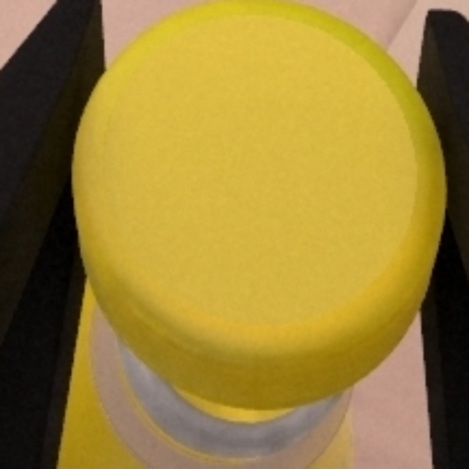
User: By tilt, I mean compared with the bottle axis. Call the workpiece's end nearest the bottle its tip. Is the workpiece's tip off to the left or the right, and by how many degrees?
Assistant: The right, 7°
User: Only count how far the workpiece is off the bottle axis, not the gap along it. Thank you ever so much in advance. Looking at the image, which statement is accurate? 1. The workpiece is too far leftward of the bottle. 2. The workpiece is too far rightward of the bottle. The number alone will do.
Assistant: 1
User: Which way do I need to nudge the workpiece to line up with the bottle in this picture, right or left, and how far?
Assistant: Right, 3 mm
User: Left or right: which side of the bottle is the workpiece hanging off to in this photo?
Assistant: left
